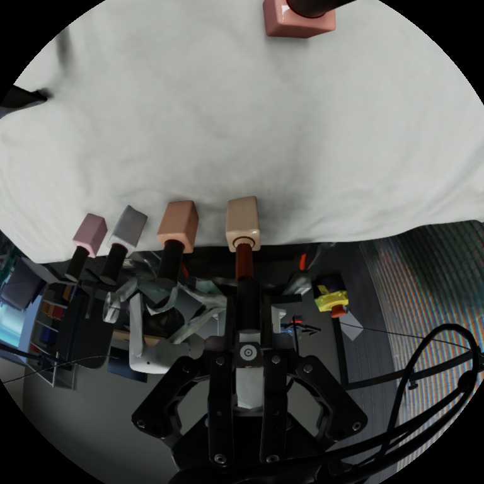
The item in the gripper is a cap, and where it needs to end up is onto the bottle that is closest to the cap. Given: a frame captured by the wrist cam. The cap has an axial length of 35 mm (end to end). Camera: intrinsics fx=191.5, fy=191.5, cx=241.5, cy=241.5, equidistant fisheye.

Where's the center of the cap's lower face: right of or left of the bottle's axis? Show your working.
Leading end at (249, 284), bottle at (244, 279)
Gap along the axis ≈ 2.5 mm
Pushed straight on, it lands at (248, 281)
Its miss has a component of 4.4 px right
Scale that way ≈ 1.39 px/mm
Offset = 4.4 / 1.39 = 3.2 mm
So: right
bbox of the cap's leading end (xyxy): [237, 279, 260, 289]
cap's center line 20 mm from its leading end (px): (249, 310)
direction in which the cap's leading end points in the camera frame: [0.01, -0.79, 0.61]
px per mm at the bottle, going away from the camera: 0.6
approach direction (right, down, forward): [-0.01, -0.79, 0.62]
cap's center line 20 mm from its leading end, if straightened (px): (249, 310)
